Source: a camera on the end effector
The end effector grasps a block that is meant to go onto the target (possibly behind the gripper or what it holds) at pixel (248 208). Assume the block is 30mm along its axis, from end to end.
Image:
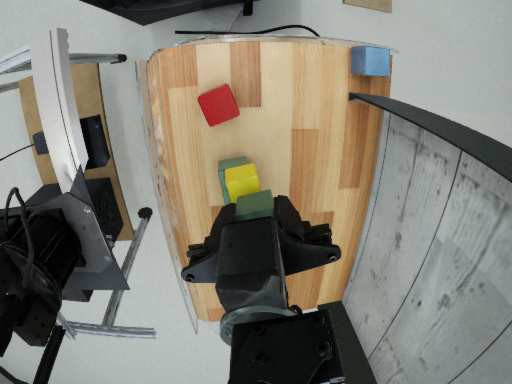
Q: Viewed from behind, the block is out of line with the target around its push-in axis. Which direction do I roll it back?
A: Clockwise
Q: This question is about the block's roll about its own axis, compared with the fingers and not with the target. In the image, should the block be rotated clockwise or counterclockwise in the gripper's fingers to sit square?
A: clockwise
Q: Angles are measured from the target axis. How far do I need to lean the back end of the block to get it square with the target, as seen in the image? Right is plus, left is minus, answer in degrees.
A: 6°
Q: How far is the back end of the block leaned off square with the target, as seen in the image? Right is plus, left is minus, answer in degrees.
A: -6°
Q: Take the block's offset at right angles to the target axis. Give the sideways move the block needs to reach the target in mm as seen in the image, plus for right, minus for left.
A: -8 mm
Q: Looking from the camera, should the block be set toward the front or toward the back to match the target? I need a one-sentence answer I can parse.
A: It should be set toward the back.
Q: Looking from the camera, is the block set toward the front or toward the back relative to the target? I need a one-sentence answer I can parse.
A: It is set toward the front.
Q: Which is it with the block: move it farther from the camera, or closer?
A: Move it farther from the camera, 5 mm.
